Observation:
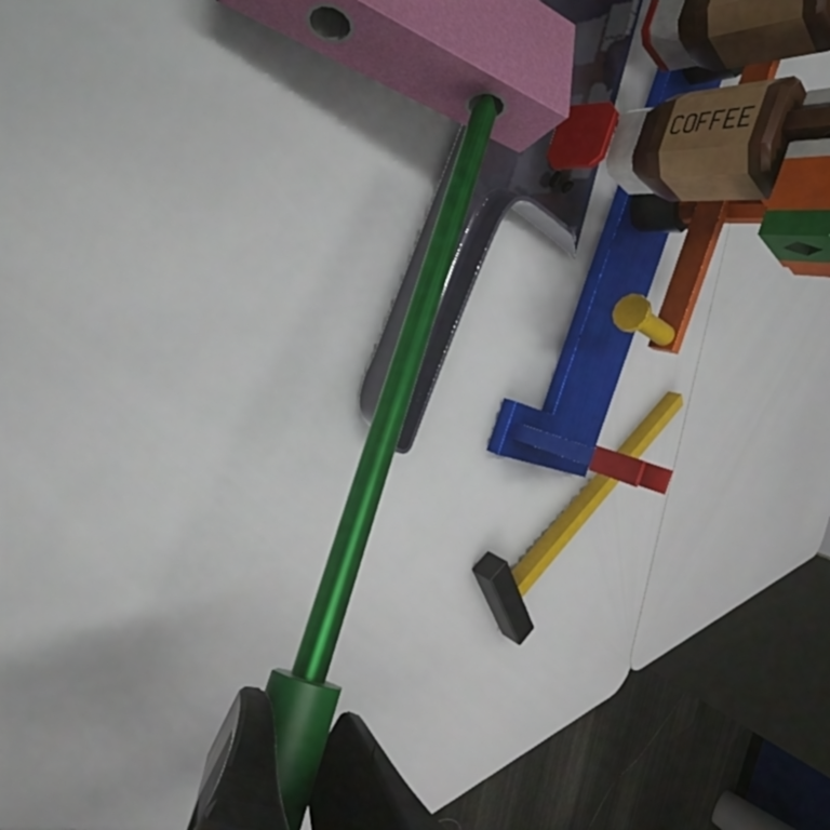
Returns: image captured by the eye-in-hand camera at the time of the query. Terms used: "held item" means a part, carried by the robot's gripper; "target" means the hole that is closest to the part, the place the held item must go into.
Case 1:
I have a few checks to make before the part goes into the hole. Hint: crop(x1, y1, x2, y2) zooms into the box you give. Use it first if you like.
crop(410, 30, 580, 200)
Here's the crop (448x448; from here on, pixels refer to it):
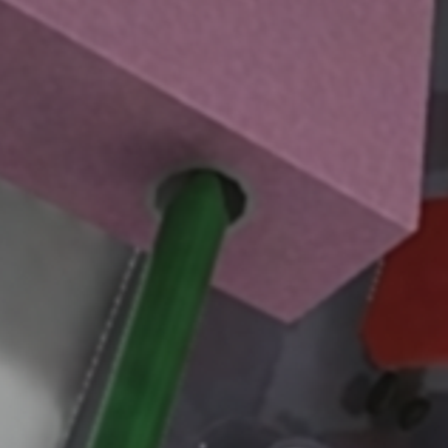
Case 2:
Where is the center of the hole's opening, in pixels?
[200, 201]
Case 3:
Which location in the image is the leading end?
[208, 180]
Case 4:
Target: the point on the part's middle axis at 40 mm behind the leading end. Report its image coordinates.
[139, 399]
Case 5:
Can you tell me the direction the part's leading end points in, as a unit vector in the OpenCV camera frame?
[0.27, -0.90, 0.34]
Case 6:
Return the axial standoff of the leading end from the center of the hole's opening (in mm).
3.1 mm
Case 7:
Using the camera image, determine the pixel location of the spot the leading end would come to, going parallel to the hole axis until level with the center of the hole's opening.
[210, 160]
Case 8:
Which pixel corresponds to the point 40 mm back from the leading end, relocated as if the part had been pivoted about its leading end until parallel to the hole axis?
[182, 439]
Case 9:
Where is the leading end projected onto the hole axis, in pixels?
[198, 220]
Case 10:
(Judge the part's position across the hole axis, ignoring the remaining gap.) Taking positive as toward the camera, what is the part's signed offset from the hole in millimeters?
+8.5 mm
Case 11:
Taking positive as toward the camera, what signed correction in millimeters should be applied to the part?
-8.5 mm
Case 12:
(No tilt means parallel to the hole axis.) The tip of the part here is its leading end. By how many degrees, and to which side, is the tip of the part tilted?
9° to the right
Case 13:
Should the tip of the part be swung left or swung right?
It should be swung left.
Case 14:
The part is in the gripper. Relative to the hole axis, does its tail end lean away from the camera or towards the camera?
Towards
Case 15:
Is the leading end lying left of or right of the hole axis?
Right
